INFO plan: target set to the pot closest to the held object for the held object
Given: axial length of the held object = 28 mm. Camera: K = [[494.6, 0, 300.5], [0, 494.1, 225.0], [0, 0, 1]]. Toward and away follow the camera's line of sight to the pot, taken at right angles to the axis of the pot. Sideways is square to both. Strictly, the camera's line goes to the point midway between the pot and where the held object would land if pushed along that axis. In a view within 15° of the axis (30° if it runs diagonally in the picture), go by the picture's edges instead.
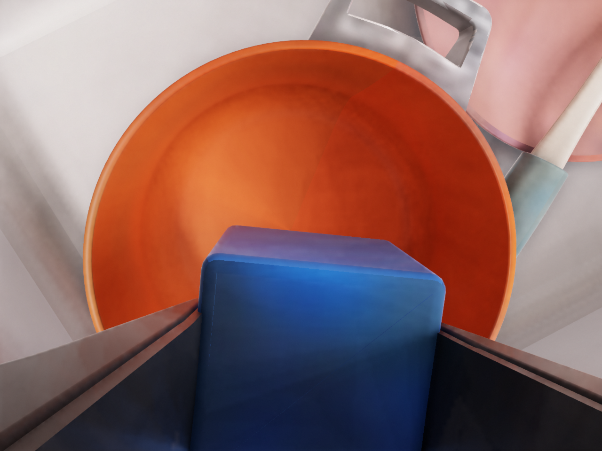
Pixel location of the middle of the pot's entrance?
(310, 267)
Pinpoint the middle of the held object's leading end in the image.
(301, 312)
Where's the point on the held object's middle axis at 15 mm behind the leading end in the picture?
(307, 344)
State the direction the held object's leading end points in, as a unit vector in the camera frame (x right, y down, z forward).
[-0.05, -0.13, 0.99]
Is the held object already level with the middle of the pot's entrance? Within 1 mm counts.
no
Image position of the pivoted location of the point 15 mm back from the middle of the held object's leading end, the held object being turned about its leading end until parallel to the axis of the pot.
(313, 346)
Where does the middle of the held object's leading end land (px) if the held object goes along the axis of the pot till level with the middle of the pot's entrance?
(295, 294)
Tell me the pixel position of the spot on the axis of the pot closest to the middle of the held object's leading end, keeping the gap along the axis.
(318, 282)
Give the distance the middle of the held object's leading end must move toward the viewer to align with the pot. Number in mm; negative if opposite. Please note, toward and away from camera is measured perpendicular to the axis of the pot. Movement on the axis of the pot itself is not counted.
3.7
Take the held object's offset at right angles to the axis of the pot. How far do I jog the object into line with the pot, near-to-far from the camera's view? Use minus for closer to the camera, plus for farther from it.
-3.7 mm
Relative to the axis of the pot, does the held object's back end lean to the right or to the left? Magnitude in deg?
left, 3°
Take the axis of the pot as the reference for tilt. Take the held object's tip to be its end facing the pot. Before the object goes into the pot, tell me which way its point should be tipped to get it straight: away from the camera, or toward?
Toward
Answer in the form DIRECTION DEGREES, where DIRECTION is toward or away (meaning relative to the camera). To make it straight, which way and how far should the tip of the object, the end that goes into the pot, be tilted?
toward 3
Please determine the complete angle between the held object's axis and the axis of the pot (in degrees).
4°
